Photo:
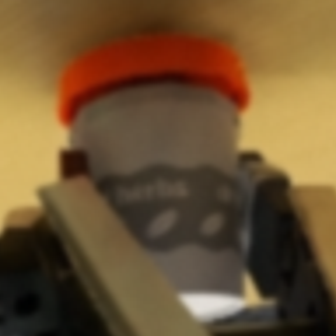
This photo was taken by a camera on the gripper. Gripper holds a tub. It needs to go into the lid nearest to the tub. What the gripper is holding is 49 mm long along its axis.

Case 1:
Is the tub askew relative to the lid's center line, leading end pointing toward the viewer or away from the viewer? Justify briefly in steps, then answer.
If it were straight, the tub would be seen about 70° from end-on
It's seen about 63° from end-on
Its back end leans 70 - 63 = 7° toward the viewer, so its leading end points away from the viewer
=> Away
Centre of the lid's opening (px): [154, 111]
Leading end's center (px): [154, 126]
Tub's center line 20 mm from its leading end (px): [160, 197]
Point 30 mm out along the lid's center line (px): [164, 222]
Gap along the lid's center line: 4.3 mm
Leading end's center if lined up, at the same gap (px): [156, 126]
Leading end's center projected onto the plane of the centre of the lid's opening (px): [153, 111]
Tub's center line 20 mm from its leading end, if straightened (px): [160, 200]
